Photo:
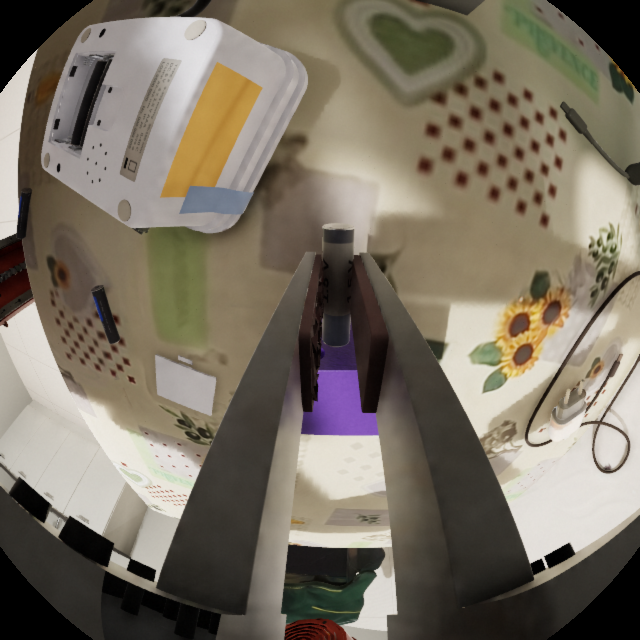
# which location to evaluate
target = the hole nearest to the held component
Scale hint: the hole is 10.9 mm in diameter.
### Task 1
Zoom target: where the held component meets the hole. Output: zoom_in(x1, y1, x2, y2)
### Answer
zoom_in(240, 240, 410, 410)
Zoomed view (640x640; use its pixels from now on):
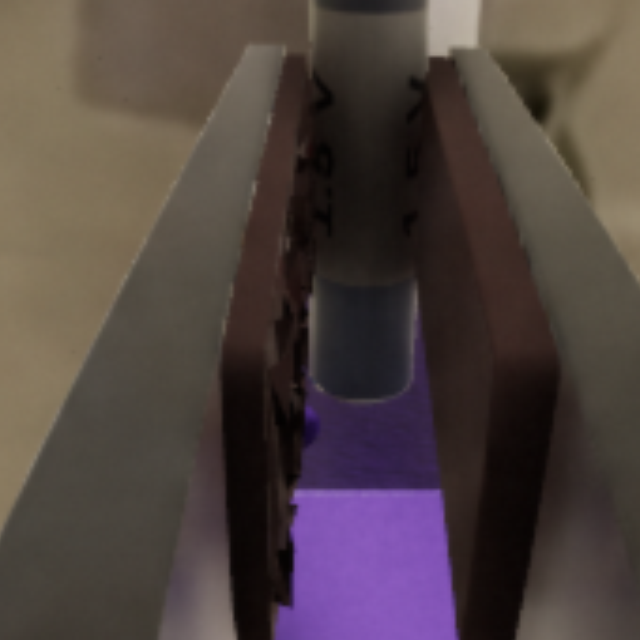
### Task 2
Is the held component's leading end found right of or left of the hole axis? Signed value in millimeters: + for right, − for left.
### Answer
9.9
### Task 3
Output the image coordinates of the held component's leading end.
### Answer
(361, 387)
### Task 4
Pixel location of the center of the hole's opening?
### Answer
(268, 428)
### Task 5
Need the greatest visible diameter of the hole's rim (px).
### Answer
104 px
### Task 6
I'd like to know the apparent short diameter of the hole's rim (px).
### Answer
60 px
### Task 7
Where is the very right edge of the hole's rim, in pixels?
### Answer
(320, 423)
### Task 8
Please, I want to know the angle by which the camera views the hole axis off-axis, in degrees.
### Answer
54.6°
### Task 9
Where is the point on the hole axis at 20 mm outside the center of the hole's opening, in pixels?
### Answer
(244, 257)
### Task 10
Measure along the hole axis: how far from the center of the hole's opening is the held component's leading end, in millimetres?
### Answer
4.4 mm
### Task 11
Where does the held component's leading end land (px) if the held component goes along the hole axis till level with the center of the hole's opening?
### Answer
(363, 423)
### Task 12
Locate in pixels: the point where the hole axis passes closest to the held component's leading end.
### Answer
(263, 393)
